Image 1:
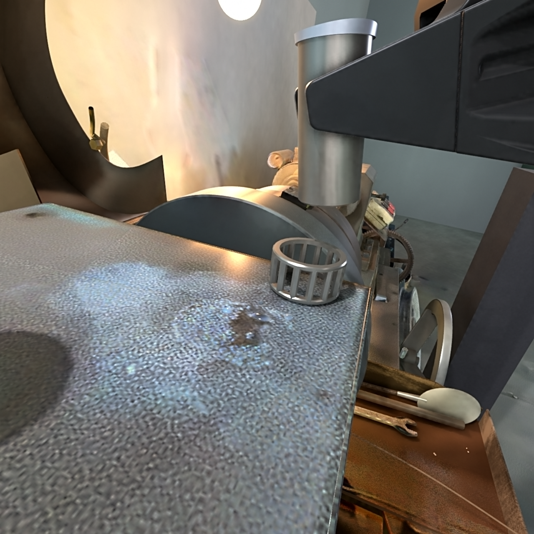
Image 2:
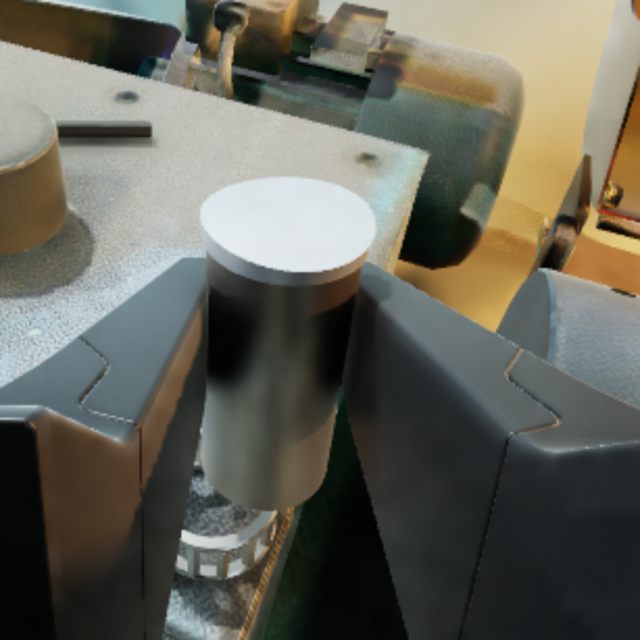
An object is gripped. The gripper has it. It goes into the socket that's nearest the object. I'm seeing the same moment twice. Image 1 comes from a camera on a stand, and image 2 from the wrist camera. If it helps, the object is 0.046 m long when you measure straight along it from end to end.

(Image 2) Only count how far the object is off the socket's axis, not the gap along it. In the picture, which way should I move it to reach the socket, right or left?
left
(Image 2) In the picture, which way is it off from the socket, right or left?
right
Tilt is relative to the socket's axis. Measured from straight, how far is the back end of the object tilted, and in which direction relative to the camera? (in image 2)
9°, away from the camera
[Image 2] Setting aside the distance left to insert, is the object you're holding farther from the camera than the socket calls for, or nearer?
Nearer
